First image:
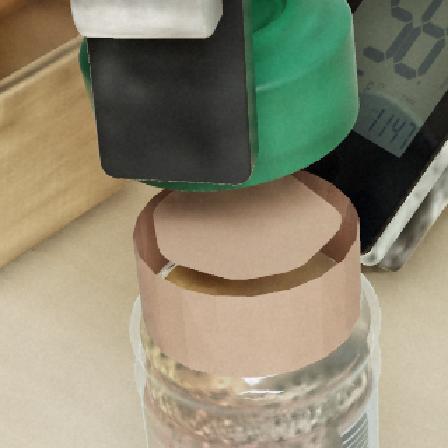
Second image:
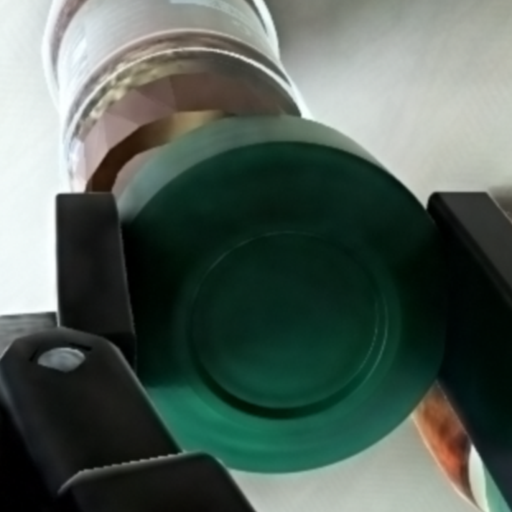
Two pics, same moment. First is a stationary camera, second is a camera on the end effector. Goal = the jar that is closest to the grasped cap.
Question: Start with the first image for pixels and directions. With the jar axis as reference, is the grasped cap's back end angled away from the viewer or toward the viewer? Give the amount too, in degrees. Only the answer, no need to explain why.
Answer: 2° away
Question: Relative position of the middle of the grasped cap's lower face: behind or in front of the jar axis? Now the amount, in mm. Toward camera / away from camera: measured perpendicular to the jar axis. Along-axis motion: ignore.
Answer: 5.9 mm behind
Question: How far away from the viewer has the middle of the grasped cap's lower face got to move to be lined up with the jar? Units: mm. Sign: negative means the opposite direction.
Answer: -5.9
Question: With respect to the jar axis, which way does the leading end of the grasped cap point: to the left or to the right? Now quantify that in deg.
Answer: 5° right
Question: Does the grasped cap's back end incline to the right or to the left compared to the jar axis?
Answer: Left
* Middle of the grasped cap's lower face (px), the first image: (229, 120)
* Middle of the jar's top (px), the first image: (243, 220)
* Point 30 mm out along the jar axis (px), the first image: (231, 53)
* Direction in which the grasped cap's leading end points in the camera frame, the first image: [0.16, 0.83, 0.54]
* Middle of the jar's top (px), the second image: (202, 231)
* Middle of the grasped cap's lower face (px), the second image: (258, 264)
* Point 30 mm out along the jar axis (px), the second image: (230, 339)
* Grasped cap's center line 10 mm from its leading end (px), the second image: (272, 294)
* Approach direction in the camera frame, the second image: [-0.01, -0.27, 0.96]
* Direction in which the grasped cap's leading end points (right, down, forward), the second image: [-0.02, -0.19, 0.98]
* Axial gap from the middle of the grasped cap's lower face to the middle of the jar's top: 14.9 mm
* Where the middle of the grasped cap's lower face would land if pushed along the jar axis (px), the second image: (242, 216)
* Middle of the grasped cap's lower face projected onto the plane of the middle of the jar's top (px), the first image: (235, 199)
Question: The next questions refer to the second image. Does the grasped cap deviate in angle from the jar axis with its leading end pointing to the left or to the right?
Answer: Left
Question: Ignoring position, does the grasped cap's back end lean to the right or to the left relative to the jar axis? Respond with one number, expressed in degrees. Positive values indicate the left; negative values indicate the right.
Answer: -2
